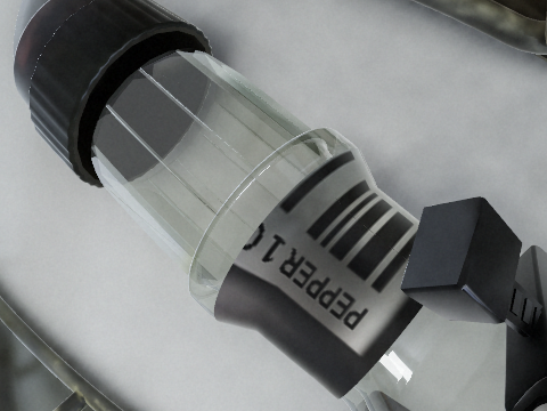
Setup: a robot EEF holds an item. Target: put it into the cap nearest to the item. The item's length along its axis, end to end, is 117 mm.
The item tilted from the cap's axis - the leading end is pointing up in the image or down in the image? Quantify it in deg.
3° up
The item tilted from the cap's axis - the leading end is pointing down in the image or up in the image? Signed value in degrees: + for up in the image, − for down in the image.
+3
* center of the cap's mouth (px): (147, 110)
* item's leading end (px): (158, 120)
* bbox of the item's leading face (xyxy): [90, 47, 218, 187]
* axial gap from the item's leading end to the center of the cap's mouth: 4.7 mm
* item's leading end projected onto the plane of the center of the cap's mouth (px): (146, 110)
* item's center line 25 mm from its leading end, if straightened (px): (235, 180)
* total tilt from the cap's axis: 3°
